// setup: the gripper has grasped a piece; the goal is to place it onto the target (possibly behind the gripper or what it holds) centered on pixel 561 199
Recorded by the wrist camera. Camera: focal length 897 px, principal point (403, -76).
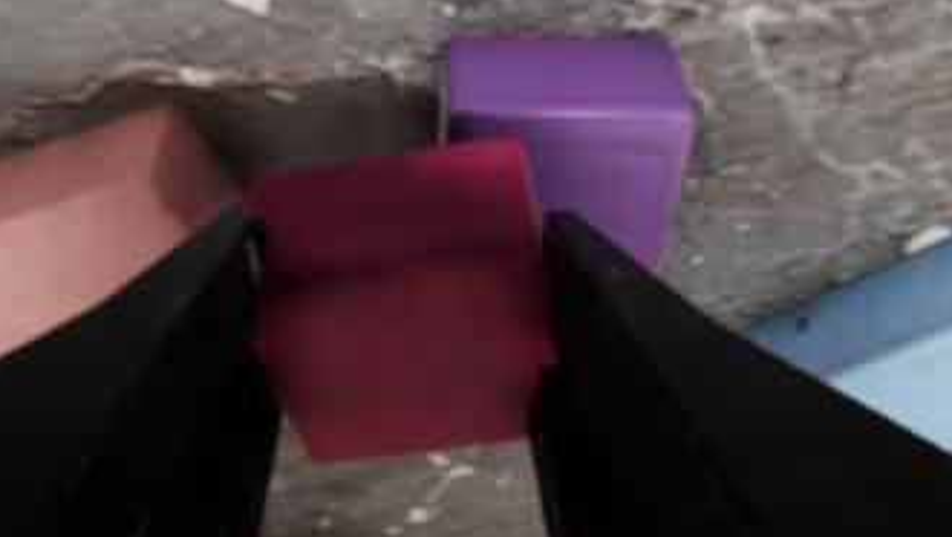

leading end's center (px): (412, 248)
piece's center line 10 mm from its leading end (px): (412, 323)
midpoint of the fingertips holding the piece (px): (406, 263)
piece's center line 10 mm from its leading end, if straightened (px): (412, 325)
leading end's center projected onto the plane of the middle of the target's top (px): (411, 183)

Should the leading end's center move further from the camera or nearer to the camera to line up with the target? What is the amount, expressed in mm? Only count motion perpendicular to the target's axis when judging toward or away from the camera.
5.1 mm further

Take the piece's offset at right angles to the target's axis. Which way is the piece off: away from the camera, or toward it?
toward

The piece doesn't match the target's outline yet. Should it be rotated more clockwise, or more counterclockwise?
It should be rotated more clockwise.

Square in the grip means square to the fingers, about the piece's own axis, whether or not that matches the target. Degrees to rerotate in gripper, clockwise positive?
+12°

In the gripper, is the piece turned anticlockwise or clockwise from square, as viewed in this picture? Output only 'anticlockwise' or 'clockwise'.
anticlockwise

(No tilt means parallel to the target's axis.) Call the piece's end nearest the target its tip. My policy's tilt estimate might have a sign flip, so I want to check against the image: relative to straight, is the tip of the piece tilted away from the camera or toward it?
The tip is tilted away from the camera.

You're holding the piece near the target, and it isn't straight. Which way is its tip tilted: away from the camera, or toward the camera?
away

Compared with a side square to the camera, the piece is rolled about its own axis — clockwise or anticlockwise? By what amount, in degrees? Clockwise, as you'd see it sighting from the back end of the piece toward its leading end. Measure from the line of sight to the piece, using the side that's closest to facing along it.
12° anticlockwise
